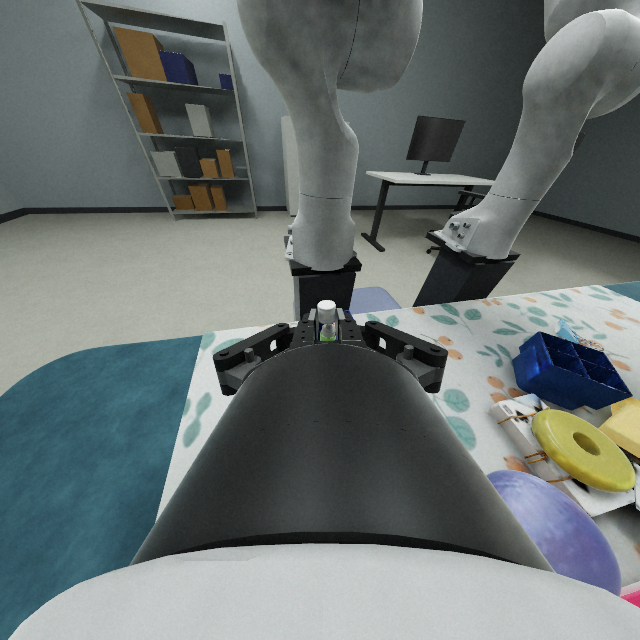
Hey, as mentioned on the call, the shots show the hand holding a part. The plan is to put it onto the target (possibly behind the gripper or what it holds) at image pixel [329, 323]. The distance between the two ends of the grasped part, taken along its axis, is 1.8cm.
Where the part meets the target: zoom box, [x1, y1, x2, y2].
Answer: [270, 270, 370, 370]
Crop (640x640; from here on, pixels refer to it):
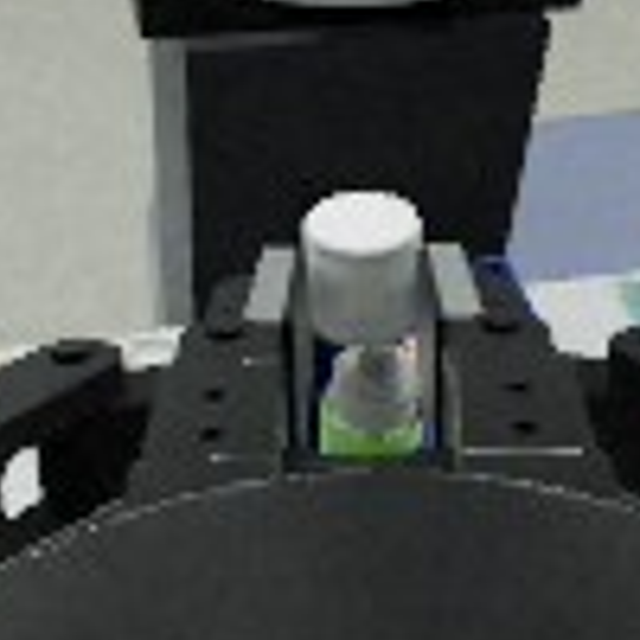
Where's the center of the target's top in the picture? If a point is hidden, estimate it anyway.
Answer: [381, 345]
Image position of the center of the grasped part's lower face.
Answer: [363, 317]
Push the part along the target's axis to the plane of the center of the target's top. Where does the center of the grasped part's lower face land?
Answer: [360, 351]
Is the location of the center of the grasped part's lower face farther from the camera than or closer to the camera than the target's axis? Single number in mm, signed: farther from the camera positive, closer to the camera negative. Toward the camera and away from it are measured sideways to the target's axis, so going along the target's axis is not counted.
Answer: -2.2
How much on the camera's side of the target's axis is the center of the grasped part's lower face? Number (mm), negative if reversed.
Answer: 2.2
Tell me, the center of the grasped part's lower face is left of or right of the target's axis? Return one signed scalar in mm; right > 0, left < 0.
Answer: -3.3
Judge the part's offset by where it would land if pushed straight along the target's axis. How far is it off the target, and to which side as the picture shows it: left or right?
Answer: 3.3 mm to the left
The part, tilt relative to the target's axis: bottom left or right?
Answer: Right
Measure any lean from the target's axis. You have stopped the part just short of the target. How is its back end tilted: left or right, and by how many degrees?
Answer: Left, 6°
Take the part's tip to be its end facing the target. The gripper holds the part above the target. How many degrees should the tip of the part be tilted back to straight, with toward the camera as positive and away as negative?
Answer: -8°
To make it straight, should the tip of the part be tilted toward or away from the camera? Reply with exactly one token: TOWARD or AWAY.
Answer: AWAY
